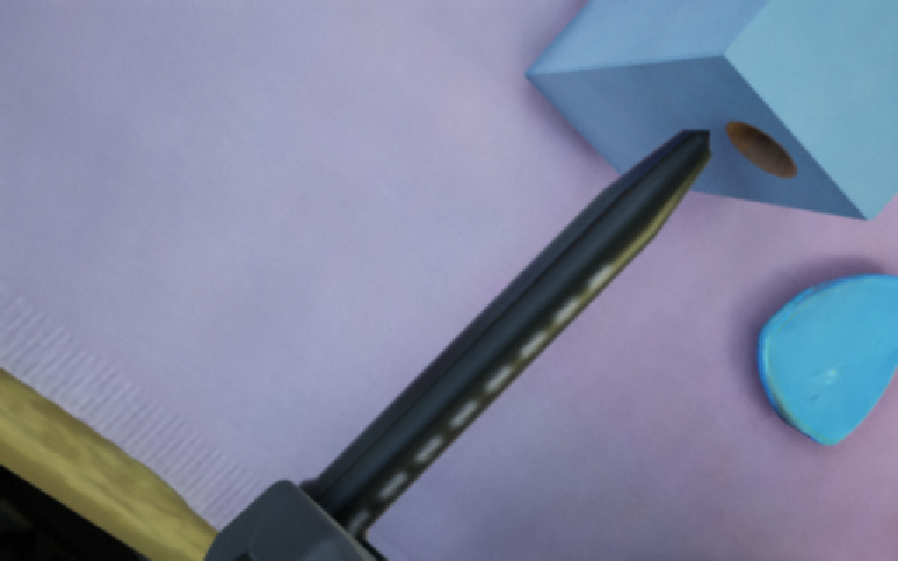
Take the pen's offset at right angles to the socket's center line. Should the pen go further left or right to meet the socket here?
right
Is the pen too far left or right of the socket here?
left
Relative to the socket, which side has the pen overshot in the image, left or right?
Left
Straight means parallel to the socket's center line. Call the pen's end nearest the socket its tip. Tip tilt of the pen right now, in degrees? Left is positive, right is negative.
-3°
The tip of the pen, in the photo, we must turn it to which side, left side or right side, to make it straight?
left
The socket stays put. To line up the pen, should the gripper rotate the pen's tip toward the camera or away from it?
Rotate the tip 2° away from the camera.
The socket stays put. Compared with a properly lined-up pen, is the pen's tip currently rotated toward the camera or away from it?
The tip is rotated 2° toward the camera.
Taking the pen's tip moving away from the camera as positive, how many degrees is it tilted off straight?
-2°
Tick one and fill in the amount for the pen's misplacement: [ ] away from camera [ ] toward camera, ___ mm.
Toward camera, 3.3 mm
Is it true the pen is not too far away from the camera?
Yes
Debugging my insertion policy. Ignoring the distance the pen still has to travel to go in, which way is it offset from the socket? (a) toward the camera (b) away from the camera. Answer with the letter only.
a
